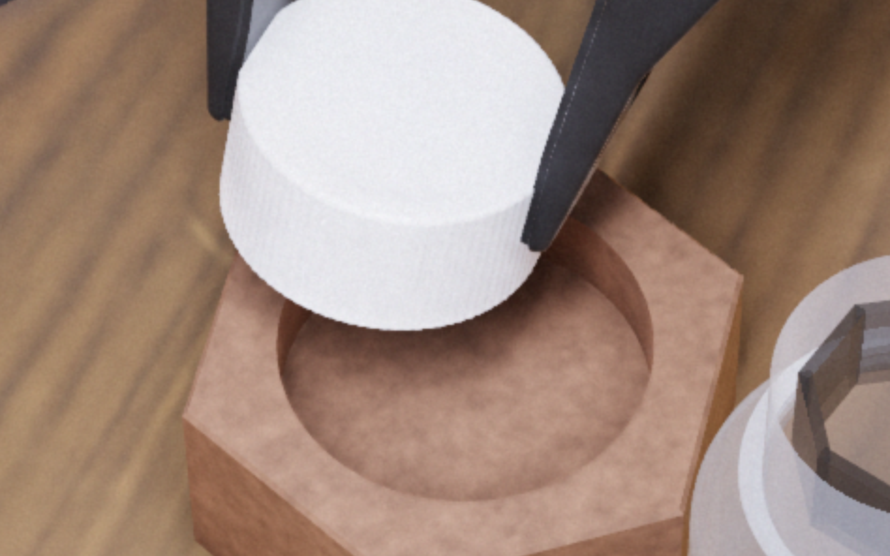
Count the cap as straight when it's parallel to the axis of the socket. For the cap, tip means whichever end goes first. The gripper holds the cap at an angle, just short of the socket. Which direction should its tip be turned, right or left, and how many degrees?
Right, 9 degrees
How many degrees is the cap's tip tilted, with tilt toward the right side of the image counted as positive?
-9°
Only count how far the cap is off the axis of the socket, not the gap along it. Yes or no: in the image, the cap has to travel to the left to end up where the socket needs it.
No
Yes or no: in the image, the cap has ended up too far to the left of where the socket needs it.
Yes
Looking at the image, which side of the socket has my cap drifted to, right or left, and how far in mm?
Left, 9 mm
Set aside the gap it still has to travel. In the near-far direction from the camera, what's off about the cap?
It's too far from the camera.
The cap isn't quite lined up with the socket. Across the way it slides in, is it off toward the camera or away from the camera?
away
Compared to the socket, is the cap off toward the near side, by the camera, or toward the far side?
Toward the far side, 10 mm.
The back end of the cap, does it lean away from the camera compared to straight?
Yes
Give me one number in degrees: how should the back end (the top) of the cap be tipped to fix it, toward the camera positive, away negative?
+7°
